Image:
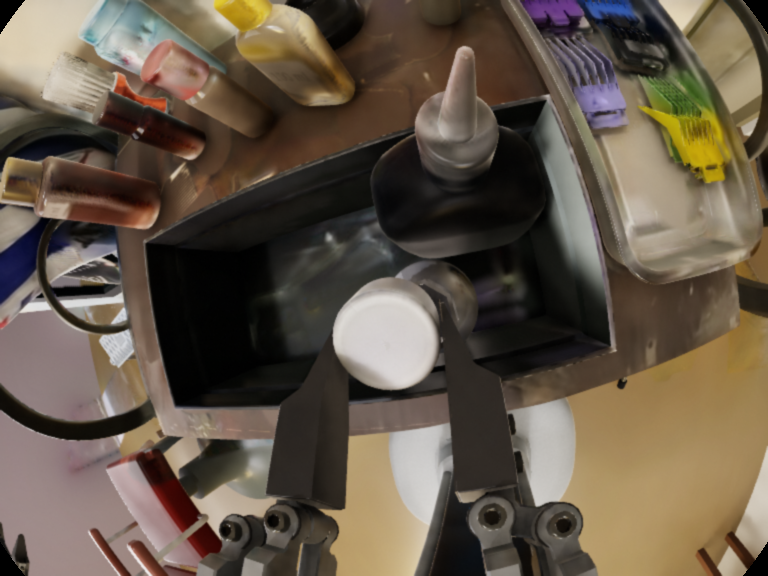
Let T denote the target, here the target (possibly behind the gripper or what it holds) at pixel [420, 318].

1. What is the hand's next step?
Tilt the held cap's back end 7° left and 11° up in the image, pivoting on its leading end. Shift the held cap 8.4 mm right and 1.0 mm up in the image. Then slide it straight on.
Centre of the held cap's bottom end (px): (393, 323)
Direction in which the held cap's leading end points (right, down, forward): [0.12, -0.23, 0.97]
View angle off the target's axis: 11°
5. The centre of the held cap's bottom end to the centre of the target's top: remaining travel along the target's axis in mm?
Unclear when looking along the axis: about 1 to 13 mm. A side view would settle it.
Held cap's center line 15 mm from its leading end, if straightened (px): (381, 330)
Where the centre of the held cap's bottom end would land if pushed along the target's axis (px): (397, 320)
